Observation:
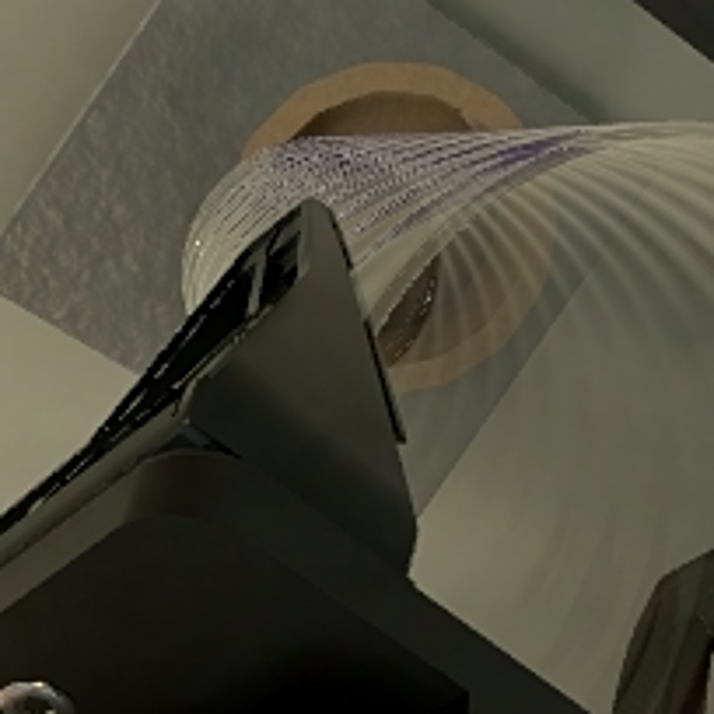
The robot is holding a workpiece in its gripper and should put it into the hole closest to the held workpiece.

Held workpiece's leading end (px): [314, 268]
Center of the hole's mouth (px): [393, 231]
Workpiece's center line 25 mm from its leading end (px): [347, 290]
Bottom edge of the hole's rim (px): [394, 367]
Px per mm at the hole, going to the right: 4.4
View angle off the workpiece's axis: 18°
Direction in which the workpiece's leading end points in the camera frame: [-0.37, -0.12, 0.92]
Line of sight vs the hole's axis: 15°
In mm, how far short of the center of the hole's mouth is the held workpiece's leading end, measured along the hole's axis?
Can't tell exactly at this size: roughly 0 to 12 mm. A closer look would settle it.
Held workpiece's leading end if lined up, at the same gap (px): [399, 237]
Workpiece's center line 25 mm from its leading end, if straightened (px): [329, 297]
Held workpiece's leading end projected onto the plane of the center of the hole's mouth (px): [310, 261]
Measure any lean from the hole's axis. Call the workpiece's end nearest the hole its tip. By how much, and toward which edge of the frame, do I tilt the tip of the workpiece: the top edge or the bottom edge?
2° toward the top edge
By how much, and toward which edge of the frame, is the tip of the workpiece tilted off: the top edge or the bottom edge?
2° toward the bottom edge
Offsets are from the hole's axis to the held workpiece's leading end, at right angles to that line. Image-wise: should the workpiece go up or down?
Up
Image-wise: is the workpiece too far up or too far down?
Too far down
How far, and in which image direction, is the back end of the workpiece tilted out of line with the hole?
8° to the right
